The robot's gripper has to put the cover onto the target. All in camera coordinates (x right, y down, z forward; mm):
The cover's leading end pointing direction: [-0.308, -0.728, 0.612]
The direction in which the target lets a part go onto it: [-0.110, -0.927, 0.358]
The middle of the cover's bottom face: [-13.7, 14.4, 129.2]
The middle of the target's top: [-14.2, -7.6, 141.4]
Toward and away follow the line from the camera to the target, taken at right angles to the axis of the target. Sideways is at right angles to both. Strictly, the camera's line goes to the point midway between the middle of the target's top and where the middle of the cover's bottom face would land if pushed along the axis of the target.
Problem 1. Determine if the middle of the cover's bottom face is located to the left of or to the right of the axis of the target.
left

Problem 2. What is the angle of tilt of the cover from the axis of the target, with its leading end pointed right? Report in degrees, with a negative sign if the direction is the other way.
-11

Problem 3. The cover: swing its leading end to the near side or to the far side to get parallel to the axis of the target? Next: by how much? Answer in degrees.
near side, 19 degrees

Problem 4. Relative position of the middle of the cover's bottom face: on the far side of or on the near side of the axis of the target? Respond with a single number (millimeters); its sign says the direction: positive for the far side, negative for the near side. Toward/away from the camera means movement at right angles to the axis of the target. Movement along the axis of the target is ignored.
-3.3
